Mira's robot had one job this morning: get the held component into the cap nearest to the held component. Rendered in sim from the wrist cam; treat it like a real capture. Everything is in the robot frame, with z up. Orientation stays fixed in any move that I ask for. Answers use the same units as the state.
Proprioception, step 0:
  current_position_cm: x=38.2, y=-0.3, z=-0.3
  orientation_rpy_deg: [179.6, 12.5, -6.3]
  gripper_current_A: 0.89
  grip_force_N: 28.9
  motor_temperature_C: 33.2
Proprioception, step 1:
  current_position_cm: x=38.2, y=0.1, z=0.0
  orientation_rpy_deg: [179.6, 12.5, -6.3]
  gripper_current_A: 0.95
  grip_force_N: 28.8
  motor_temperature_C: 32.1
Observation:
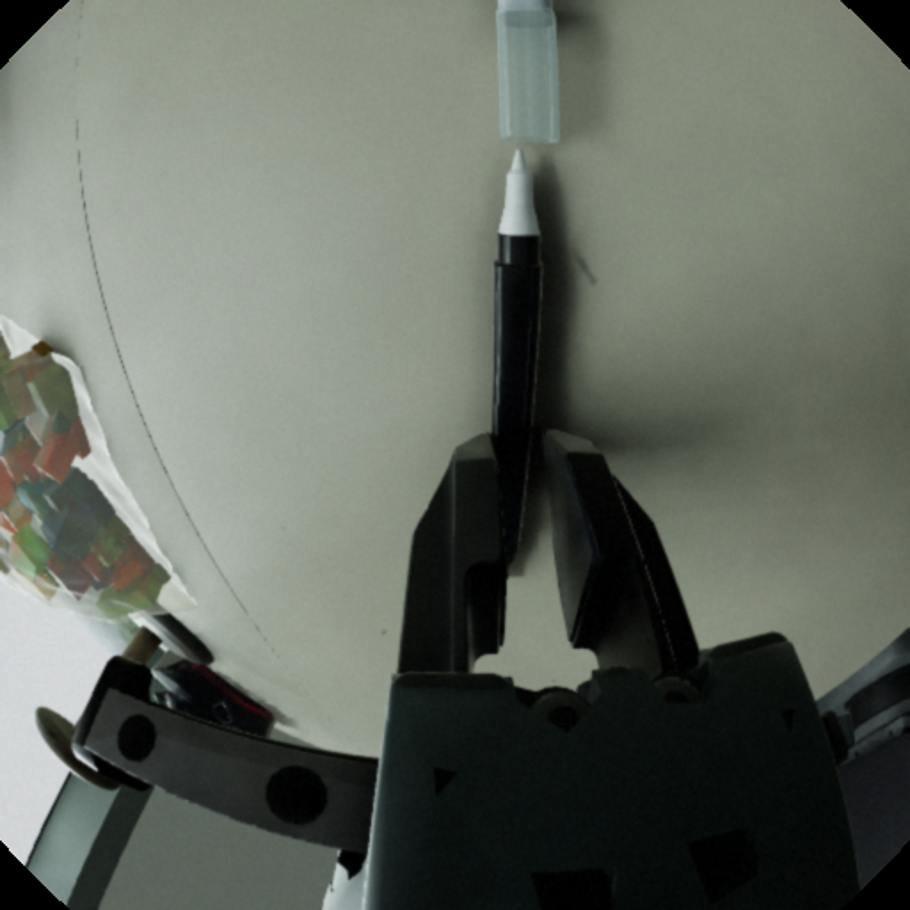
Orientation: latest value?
[179.6, 12.5, -6.3]

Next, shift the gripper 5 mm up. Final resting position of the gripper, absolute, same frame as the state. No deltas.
x=38.2, y=0.1, z=0.5
